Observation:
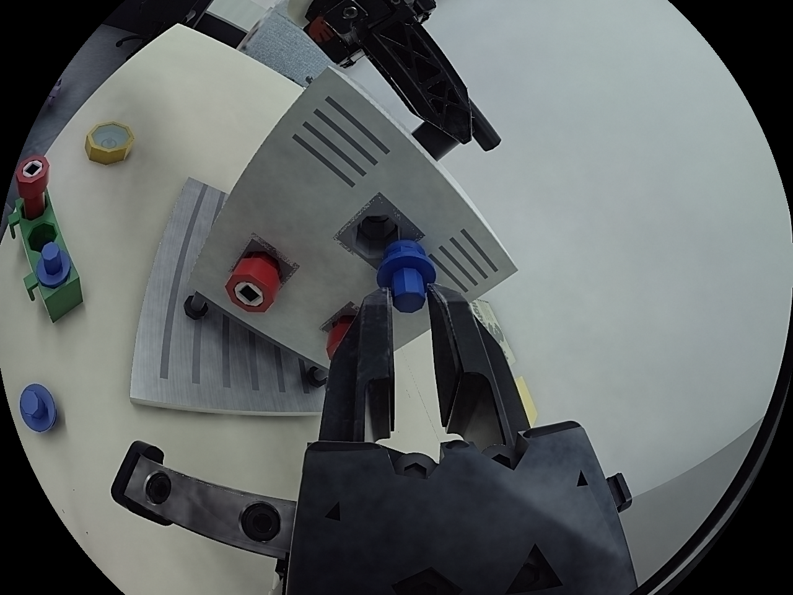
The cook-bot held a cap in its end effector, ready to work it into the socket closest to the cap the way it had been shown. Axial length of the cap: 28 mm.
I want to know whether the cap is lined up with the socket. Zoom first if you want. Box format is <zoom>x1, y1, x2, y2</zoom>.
<zoom>350, 170, 500, 320</zoom>
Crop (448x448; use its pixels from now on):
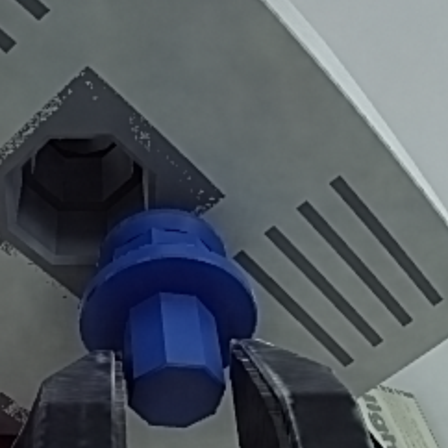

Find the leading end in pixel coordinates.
(161, 252)

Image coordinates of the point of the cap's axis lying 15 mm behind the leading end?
(168, 323)

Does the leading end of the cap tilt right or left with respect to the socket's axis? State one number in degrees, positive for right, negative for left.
0

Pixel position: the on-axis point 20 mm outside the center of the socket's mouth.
(77, 281)

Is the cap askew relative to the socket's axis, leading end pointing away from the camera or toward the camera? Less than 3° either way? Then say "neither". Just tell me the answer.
toward

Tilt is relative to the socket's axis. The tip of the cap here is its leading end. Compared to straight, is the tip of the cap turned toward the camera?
Yes

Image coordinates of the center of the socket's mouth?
(80, 200)

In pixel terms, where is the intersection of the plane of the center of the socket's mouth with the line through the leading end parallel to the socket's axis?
(160, 245)

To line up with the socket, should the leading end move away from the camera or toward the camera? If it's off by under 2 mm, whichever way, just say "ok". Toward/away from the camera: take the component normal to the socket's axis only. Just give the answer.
toward

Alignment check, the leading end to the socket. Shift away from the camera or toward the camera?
toward

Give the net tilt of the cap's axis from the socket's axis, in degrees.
5
